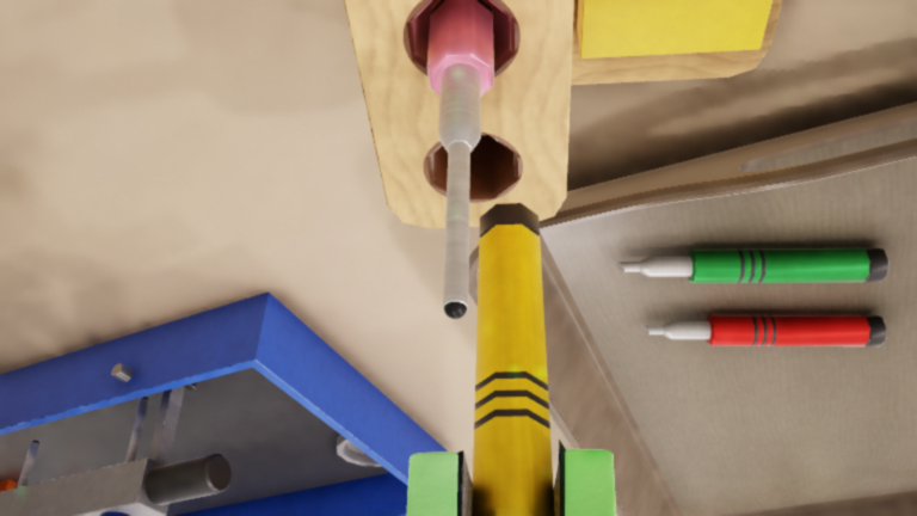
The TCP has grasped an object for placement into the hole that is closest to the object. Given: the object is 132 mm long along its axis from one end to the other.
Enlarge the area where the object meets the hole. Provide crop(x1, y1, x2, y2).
crop(320, 0, 770, 450)
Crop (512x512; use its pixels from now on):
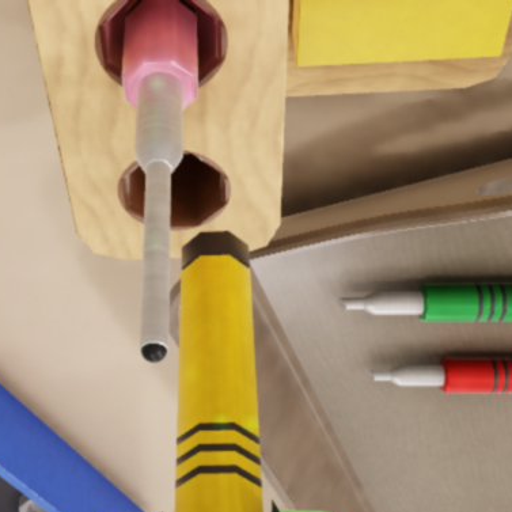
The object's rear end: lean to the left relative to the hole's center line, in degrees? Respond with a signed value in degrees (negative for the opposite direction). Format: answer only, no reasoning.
+1
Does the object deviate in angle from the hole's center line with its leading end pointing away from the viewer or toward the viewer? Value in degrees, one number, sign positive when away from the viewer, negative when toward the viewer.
+8
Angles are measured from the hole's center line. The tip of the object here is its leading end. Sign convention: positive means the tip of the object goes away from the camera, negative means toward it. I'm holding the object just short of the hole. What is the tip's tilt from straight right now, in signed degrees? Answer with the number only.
8
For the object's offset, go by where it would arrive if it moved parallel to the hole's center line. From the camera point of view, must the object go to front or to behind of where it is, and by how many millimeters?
To behind, 4.0 mm
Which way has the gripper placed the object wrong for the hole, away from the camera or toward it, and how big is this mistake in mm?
Toward the camera, 4.0 mm.
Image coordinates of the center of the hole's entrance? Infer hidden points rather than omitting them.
(174, 192)
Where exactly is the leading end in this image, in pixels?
(215, 253)
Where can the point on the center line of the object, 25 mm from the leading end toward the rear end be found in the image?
(216, 345)
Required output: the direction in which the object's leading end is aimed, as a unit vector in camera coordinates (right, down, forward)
[0.04, -0.69, 0.73]
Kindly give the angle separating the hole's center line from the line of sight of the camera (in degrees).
45°
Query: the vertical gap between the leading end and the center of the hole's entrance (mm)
21.2 mm
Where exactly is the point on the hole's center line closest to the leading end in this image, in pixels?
(173, 267)
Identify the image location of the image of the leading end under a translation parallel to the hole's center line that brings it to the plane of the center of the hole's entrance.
(213, 178)
